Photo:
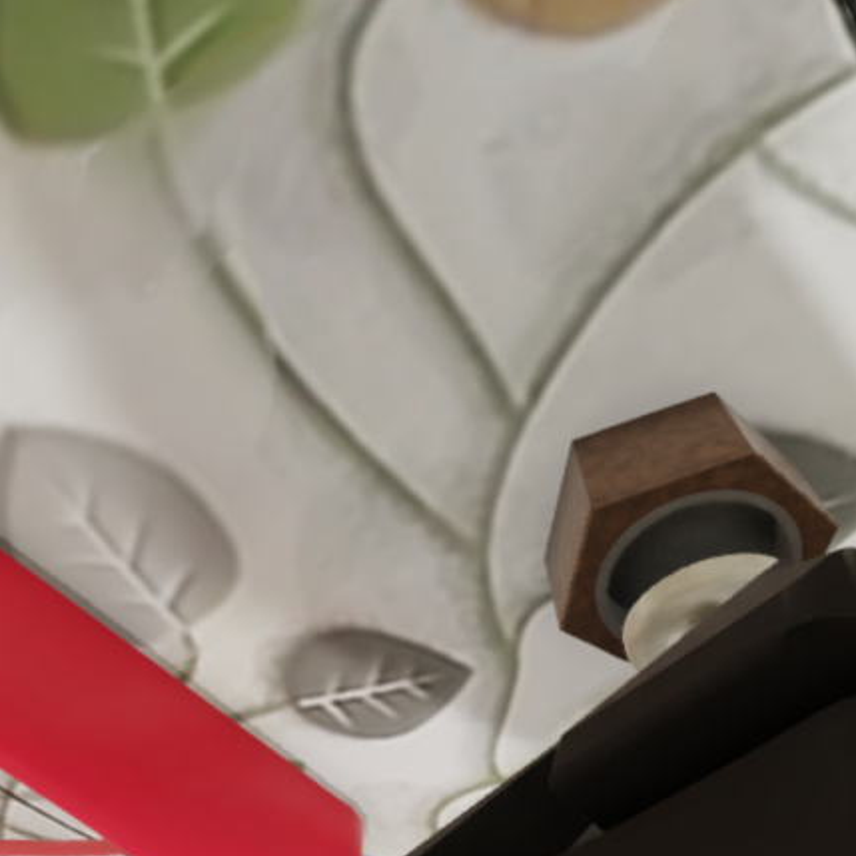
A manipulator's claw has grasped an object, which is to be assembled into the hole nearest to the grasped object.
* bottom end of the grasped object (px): [712, 612]
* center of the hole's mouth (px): [702, 579]
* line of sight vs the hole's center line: 46°
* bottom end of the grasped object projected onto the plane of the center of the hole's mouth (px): [704, 594]

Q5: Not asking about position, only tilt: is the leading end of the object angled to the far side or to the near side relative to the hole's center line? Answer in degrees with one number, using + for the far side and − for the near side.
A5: -8

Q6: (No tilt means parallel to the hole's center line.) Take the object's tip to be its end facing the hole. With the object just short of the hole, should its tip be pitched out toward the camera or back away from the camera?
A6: Back away from the camera

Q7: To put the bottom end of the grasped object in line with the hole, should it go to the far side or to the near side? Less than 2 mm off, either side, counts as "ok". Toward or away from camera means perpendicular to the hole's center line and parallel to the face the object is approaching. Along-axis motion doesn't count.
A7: near side

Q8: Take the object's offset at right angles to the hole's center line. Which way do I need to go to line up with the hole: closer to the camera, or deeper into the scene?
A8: Closer to the camera.
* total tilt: 9°
